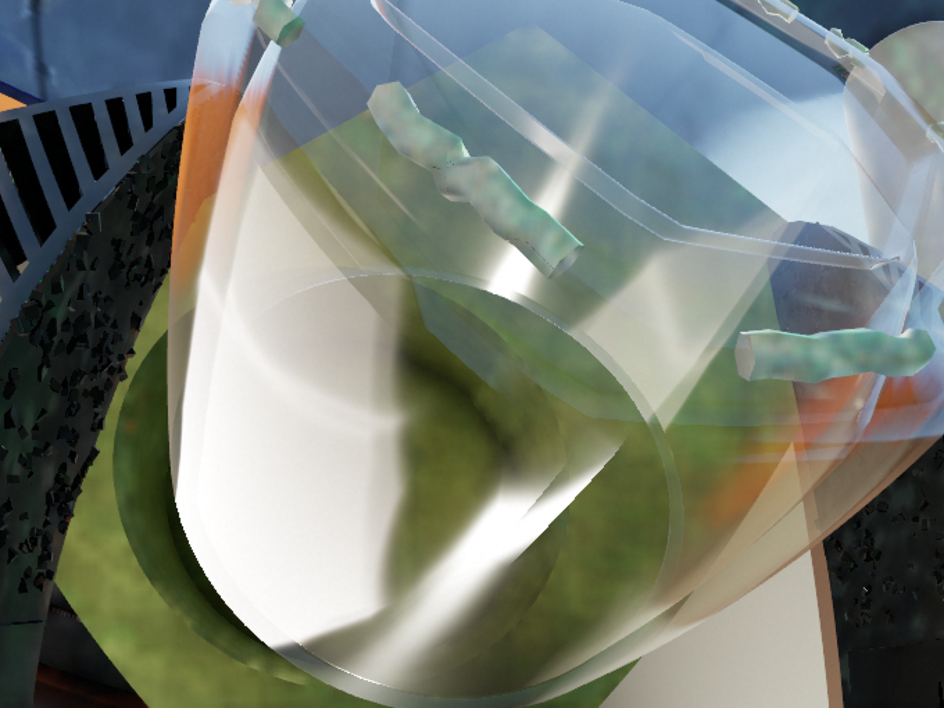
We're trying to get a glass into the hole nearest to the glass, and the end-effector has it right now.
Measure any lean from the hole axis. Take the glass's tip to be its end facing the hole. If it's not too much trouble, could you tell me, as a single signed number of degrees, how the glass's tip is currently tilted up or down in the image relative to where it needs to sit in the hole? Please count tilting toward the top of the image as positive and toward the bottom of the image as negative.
-14°
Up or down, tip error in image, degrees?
Down 14°
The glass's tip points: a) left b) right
a
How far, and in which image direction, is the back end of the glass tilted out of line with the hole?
6° to the right
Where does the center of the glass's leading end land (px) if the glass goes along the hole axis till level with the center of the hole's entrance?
(430, 480)
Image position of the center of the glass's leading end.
(445, 458)
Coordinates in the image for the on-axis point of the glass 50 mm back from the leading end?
(588, 208)
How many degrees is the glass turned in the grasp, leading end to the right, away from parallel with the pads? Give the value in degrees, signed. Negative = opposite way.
0
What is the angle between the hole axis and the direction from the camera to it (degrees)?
11°
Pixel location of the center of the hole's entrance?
(340, 465)
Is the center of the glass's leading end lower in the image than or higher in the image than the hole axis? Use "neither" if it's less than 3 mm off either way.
neither
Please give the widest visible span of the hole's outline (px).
462 px
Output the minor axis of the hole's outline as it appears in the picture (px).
416 px
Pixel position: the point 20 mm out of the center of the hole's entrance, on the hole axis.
(340, 437)
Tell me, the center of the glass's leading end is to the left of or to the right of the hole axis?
right
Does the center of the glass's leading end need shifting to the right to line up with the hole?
no
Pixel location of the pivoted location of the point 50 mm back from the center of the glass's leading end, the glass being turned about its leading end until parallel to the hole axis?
(533, 317)
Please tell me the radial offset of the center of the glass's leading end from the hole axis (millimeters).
14.6 mm
